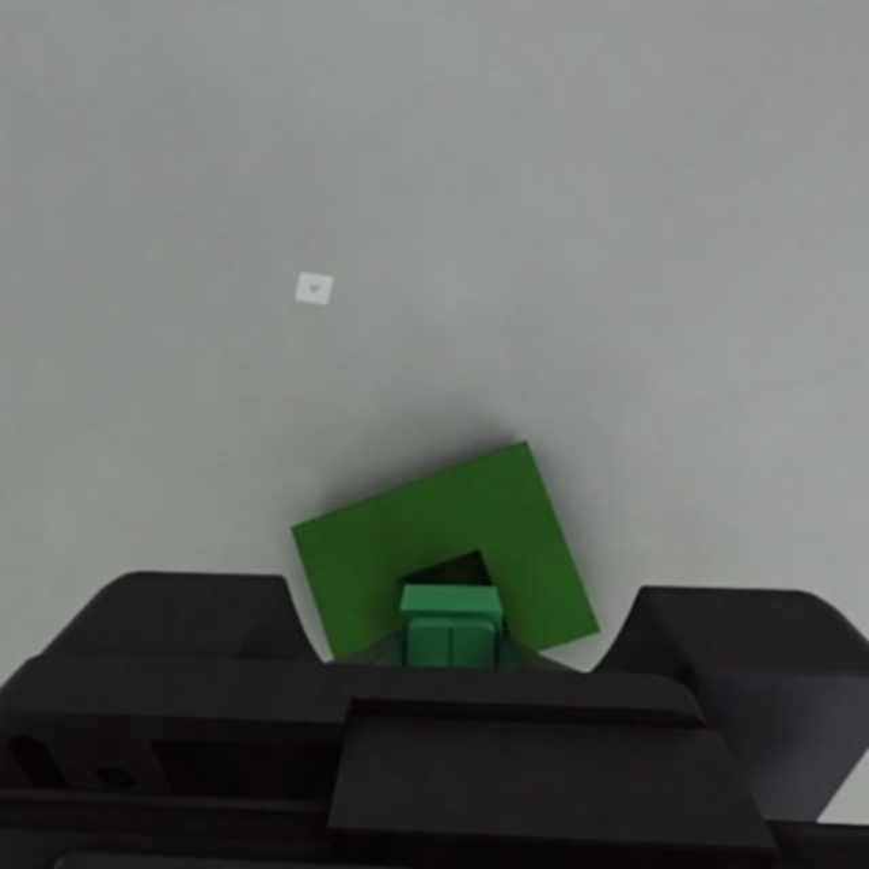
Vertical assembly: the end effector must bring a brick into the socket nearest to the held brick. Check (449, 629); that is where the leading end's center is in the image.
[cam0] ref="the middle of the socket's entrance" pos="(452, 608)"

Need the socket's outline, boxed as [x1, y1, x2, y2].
[394, 549, 511, 667]
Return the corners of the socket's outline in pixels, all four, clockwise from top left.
(394, 579), (479, 549), (511, 638), (425, 667)
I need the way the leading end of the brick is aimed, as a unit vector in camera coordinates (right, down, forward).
[0.03, -0.07, 1.00]
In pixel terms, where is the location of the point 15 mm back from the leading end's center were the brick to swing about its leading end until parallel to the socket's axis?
(445, 646)
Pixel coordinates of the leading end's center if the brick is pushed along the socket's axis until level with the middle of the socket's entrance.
(452, 617)
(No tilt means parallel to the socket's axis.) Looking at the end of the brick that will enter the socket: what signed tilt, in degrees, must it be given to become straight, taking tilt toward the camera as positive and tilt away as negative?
-6.2°
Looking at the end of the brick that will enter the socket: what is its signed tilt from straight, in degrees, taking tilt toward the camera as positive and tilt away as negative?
6.2°
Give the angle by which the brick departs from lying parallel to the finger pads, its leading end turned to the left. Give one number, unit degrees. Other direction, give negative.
0.4
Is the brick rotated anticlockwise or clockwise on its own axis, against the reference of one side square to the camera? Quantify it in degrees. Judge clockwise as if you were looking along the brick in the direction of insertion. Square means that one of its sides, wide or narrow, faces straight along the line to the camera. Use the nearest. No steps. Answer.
1.7° clockwise
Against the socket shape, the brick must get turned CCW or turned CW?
CCW
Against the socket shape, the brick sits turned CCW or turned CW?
CW
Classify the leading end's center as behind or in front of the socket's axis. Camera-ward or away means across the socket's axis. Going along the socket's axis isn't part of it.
behind
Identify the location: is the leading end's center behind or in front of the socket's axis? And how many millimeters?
3.4 mm behind
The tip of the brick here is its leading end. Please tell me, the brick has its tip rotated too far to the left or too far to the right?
Too far to the left.
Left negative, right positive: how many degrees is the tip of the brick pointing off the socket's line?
-6.5°
